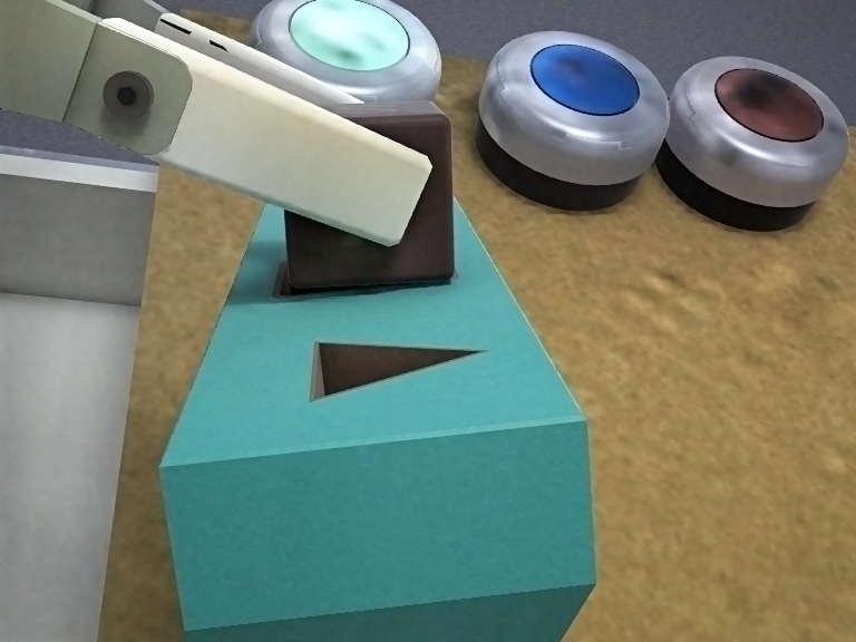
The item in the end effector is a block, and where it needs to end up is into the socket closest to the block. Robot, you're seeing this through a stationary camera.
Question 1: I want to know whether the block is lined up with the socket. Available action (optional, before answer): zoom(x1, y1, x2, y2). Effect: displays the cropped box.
zoom(100, 30, 480, 410)
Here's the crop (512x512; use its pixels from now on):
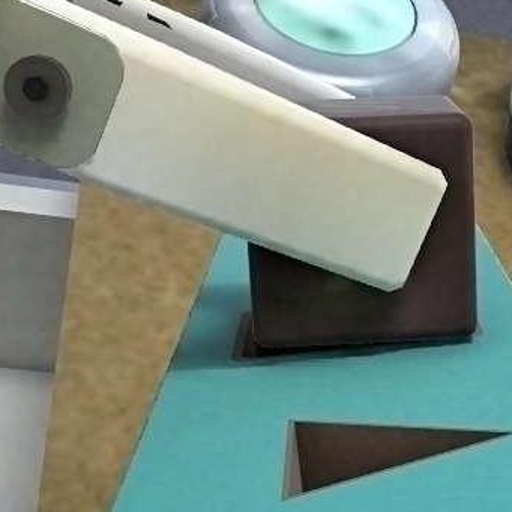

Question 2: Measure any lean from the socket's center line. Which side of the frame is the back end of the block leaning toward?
Right

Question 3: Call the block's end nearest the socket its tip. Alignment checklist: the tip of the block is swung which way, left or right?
left

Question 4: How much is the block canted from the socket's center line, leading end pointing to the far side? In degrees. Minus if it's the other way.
1

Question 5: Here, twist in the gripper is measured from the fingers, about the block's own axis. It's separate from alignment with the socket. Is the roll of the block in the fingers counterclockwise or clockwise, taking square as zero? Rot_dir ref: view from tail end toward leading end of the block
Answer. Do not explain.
Counterclockwise

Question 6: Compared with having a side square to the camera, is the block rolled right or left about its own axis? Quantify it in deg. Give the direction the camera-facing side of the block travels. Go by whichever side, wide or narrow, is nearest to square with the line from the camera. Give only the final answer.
2° right

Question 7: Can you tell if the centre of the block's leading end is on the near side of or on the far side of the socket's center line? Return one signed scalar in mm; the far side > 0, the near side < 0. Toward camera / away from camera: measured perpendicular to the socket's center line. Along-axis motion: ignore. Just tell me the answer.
-6.9

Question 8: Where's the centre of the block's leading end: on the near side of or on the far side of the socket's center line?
Near side

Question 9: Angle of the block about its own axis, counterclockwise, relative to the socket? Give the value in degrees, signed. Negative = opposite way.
1
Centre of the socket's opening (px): (355, 322)
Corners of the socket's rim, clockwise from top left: (251, 311), (455, 290), (473, 335), (240, 359)
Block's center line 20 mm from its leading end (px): (357, 188)
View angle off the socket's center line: 78°
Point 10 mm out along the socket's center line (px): (348, 258)
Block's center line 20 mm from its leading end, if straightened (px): (349, 188)
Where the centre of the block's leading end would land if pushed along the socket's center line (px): (364, 331)
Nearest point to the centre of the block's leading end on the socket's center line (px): (354, 312)
